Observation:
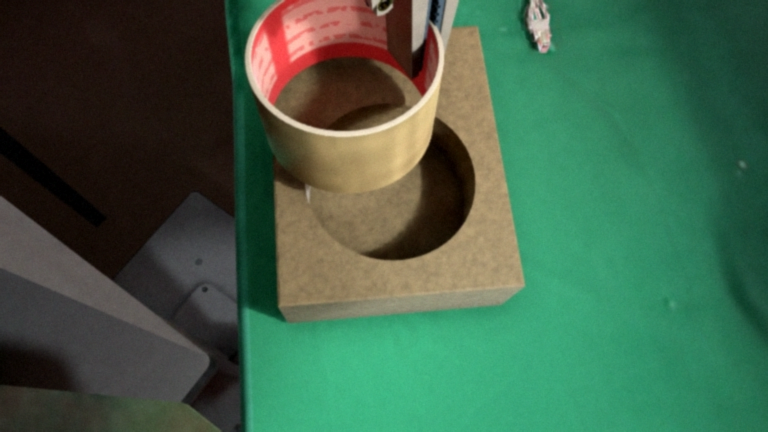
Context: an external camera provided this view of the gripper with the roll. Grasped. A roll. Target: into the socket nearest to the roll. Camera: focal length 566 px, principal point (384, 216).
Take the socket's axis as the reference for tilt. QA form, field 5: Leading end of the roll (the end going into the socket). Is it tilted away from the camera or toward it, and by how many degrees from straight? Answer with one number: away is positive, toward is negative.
-4°

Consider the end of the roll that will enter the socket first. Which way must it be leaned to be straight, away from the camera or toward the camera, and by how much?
Away from the camera, 4°

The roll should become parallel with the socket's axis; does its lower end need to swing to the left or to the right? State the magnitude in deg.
left, 2 degrees

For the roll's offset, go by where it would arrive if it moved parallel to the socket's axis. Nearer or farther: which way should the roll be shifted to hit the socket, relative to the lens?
Nearer

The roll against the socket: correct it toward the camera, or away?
toward the camera
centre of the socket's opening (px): (390, 177)
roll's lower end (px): (349, 119)
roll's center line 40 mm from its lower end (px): (345, 65)
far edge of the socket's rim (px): (394, 103)
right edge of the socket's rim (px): (475, 183)
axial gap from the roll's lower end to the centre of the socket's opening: 1.11 cm
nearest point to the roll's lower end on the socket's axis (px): (392, 168)
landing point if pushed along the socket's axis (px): (349, 130)
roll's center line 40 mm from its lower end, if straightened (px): (349, 71)
